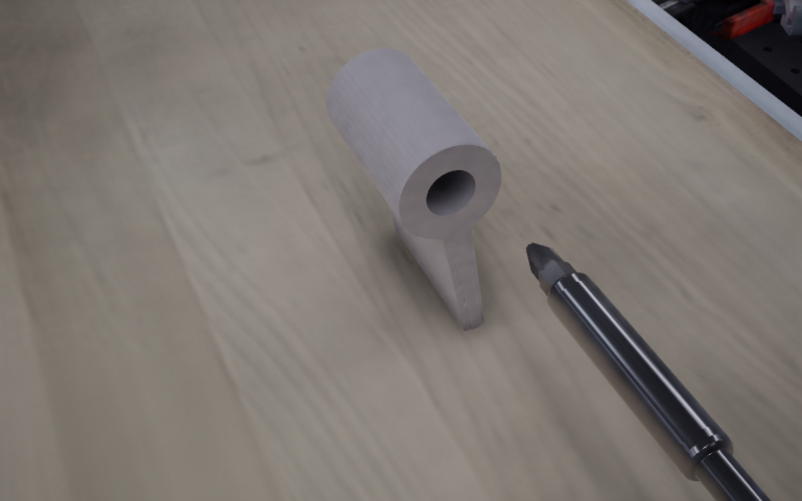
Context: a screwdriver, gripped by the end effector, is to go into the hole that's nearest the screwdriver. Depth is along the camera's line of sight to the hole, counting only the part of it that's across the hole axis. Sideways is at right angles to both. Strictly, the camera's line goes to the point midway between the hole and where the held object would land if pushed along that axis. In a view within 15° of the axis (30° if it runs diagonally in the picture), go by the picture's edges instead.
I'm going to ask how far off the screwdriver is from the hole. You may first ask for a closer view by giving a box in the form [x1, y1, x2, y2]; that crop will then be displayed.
[340, 80, 670, 410]
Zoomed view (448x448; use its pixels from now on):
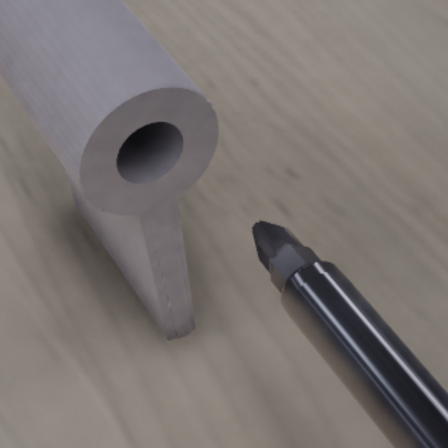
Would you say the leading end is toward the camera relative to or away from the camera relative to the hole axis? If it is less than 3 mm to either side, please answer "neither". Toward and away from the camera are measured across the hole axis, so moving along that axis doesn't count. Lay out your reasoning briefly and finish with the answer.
Leading end at x=258, y=226, hole at x=150, y=153
Gap along the axis ≈ 27.8 mm
Pushed straight in, it lands at x=177, y=127
Its miss has a component of 2.9 px toward the camera
Scale that way ≈ 4.25 px/mm
Offset = 2.9 / 4.25 = 0.7 mm
Answer: neither
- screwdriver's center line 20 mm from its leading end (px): x=327, y=308
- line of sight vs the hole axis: 45 deg
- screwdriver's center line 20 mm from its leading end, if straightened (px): x=326, y=309
